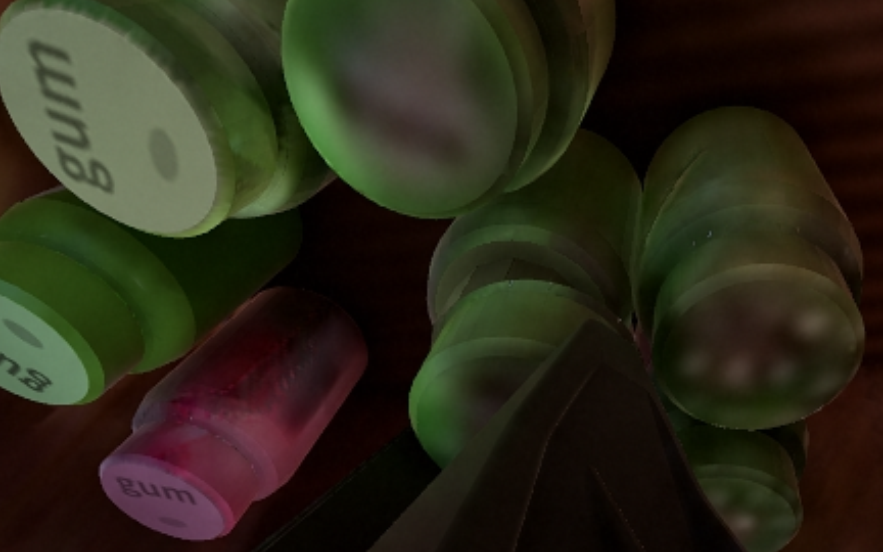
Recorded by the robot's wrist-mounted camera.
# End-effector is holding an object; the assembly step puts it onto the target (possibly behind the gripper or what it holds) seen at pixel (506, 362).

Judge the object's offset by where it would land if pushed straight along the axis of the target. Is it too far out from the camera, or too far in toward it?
Too far in toward the camera, 6.6 mm.
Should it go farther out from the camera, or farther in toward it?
Farther out from the camera, 6.6 mm.
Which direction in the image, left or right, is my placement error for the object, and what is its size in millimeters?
Right, 6.4 mm
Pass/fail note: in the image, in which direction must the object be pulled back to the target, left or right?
Left
